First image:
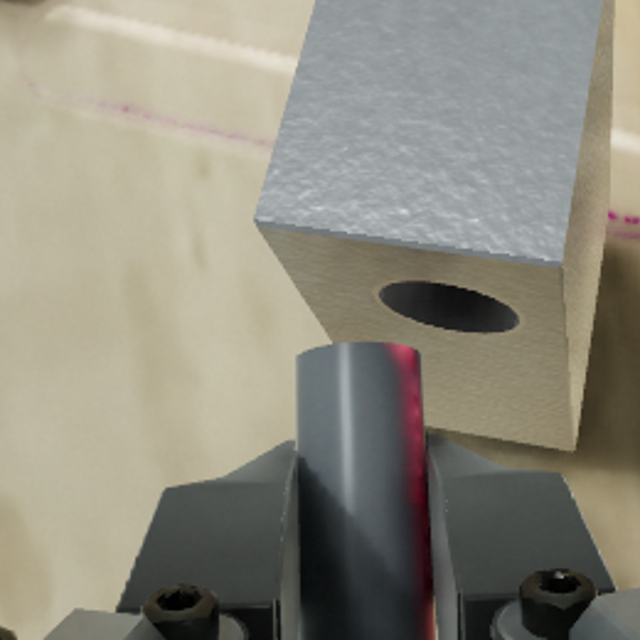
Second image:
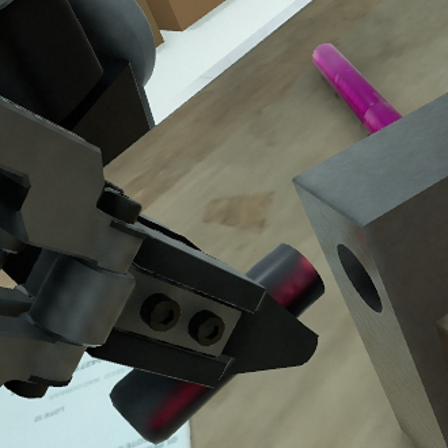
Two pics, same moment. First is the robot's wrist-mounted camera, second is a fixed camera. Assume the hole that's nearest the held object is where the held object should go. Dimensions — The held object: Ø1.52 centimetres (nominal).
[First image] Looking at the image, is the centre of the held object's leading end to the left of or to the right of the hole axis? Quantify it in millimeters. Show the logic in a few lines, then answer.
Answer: Leading end at (357, 358), hole at (448, 308)
Gap along the axis ≈ 9.4 mm
Pushed straight in, it lands at (374, 285)
Its miss has a component of 77.3 px left
Scale that way ≈ 7.92 px/mm
Offset = 77.3 / 7.92 = 9.8 mm
So: 9.8 mm left
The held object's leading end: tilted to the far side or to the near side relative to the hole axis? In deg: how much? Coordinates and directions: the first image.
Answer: 1° to the near side
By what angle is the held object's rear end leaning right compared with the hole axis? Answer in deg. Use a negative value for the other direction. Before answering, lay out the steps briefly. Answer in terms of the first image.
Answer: Leading end at (357, 358)
30 mm back along its center line: (366, 623)
If it were straight, that would be at (298, 617)
The difference has a component of 67.8 px right
At about 9.01 px/mm, that's 67.8 / 9.01 = 7.5 mm
Its rear end leans asin(7.5 / 30) = 14° that way, so its leading end points left
So: +14
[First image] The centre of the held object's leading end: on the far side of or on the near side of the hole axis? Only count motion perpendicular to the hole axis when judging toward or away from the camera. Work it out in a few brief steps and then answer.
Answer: The first image: leading end at (357, 358), hole at (448, 308)
The second image: leading end at (300, 269), hole at (359, 278)
Let g be the gap along the axis, d the offset away from the first image's camera, and s the offset to the right in the first image
s ≈ -9.8 mm
In the first image it looks 8.1 mm out along the axis: 0.95 g + 0.31 d + 0.01 s = 8.1
In the second image it looks -8.8 mm across the axis (down is positive): 0.69 d + 0.72 s = -8.8
Solving: g = 9.5 mm, d = -2.5 mm
So: Near side
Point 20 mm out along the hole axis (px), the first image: (417, 465)
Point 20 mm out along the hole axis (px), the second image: (283, 325)
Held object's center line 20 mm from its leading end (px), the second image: (236, 327)
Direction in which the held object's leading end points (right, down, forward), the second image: [0.67, -0.63, 0.40]
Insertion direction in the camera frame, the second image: [0.83, -0.51, 0.24]
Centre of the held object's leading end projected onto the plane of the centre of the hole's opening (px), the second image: (335, 249)
